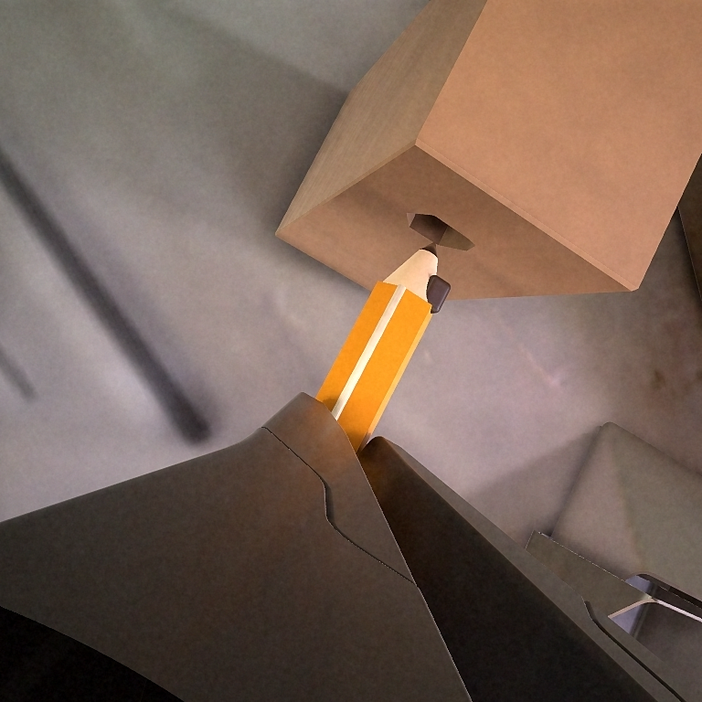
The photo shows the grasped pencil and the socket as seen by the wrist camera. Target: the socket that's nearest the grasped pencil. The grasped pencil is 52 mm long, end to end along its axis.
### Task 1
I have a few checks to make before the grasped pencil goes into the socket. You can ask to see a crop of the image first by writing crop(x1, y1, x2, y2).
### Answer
crop(260, 160, 560, 460)
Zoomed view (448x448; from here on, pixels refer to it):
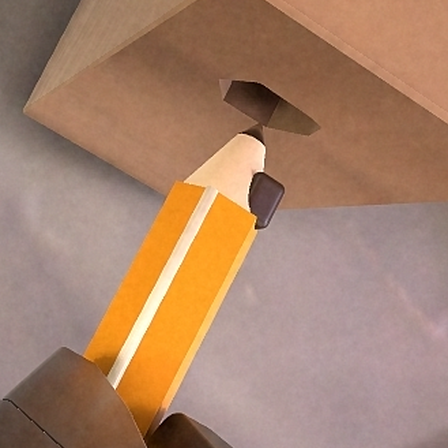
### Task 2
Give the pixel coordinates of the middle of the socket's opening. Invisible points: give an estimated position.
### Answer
(266, 107)
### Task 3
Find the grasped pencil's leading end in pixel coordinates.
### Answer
(261, 121)
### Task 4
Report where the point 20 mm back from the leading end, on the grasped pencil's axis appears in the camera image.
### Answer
(171, 295)
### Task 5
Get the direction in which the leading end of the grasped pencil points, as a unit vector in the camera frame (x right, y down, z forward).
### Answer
[0.46, -0.87, 0.16]
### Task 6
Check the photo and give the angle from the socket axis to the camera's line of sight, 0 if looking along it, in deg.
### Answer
72.0
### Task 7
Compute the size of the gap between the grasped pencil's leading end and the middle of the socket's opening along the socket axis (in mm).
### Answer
1.4
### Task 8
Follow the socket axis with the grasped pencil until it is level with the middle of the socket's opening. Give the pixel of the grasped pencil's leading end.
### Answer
(267, 109)
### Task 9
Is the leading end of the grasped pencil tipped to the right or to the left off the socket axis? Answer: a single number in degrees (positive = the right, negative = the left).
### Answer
0.8
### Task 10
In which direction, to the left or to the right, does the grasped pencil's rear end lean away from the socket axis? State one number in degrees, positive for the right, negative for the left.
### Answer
-0.8
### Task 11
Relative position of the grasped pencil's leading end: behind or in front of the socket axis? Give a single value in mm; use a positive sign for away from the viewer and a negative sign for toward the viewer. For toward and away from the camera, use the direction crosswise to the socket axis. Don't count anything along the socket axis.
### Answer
0.2
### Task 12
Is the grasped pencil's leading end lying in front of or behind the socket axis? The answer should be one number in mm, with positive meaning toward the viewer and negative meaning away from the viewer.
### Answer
-0.2
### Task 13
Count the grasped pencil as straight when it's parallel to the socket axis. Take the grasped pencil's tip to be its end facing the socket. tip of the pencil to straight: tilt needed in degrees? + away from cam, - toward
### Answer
-4.3°
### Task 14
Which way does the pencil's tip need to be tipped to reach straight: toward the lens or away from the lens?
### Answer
Toward the lens, by 4.3°.
